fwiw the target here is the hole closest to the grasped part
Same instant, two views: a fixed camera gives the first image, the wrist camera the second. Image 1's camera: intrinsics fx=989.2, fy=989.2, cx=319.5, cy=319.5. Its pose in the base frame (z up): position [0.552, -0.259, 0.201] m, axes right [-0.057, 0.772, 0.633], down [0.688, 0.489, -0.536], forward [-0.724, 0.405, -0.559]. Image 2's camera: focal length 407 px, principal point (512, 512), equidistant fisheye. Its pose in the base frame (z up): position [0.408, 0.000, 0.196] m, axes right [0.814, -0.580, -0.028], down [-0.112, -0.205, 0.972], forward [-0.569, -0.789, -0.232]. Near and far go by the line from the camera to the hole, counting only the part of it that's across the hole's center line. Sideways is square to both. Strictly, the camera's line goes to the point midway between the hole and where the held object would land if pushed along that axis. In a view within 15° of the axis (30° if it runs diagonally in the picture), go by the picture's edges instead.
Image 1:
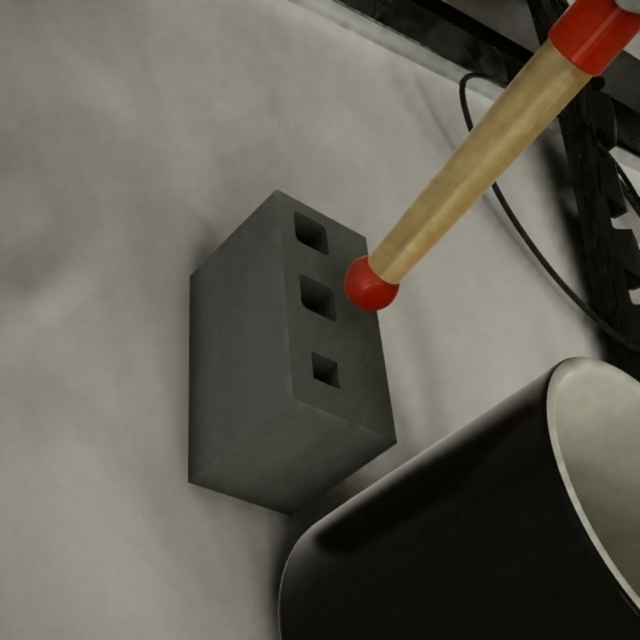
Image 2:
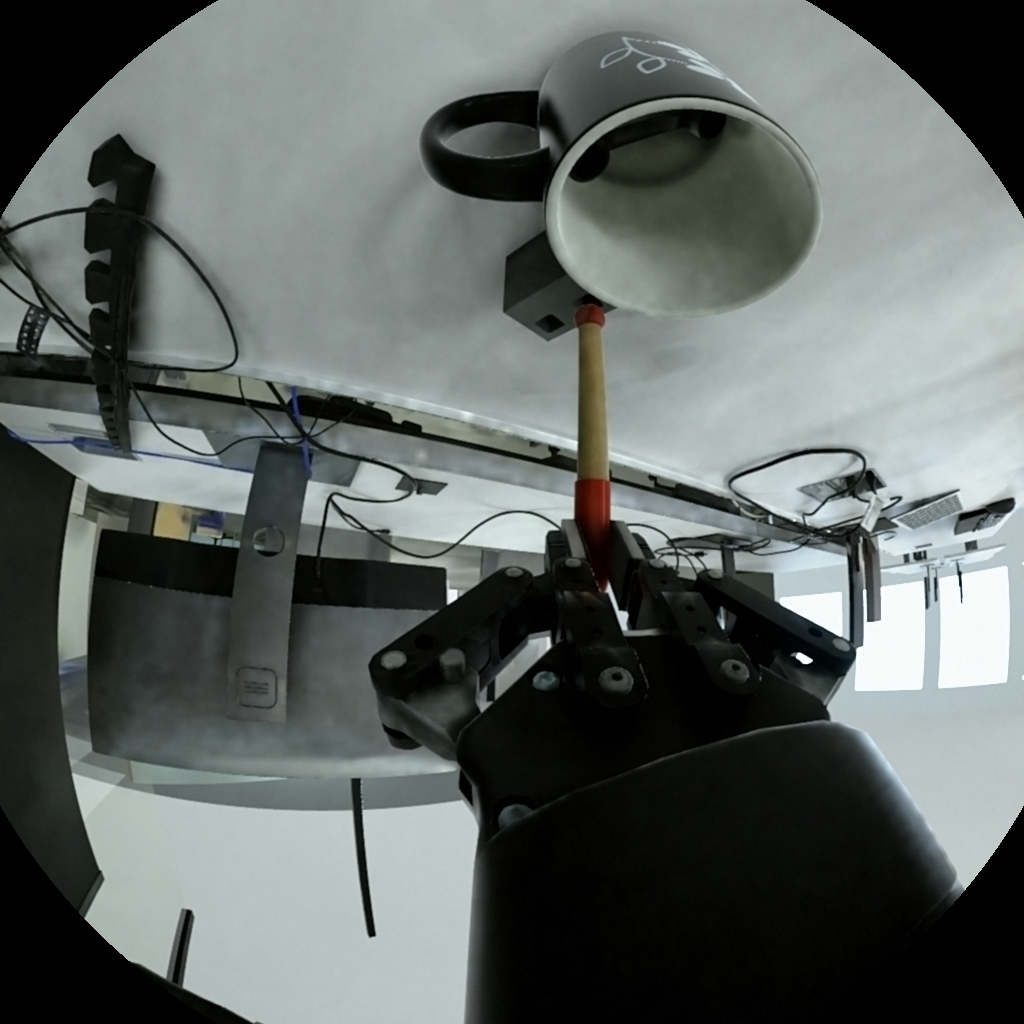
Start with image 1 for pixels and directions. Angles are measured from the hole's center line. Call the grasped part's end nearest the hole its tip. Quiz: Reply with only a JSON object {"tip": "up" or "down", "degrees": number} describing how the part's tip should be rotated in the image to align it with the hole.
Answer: {"tip": "up", "degrees": 7.6}
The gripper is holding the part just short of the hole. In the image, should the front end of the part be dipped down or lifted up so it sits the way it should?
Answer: up
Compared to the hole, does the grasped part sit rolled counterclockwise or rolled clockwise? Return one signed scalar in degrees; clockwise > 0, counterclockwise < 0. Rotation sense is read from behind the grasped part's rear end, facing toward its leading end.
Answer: 1.2
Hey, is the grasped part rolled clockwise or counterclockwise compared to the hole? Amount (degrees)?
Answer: clockwise, 1.2°
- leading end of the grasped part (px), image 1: (358, 298)
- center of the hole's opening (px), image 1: (317, 297)
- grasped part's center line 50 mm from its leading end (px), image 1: (472, 168)
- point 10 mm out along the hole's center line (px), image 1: (340, 277)
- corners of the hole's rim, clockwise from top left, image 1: (298, 272), (333, 289), (337, 323), (301, 306)
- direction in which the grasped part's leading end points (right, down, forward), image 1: [-0.55, 0.64, 0.53]
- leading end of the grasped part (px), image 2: (589, 308)
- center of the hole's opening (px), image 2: (587, 304)
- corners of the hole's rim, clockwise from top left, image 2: (570, 302), (590, 292), (604, 305), (585, 315)
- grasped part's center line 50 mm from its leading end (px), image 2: (592, 401)
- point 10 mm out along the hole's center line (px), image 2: (588, 318)
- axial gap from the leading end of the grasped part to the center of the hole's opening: 1.0 cm
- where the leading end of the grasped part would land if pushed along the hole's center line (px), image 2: (587, 294)
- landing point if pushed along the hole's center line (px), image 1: (335, 317)
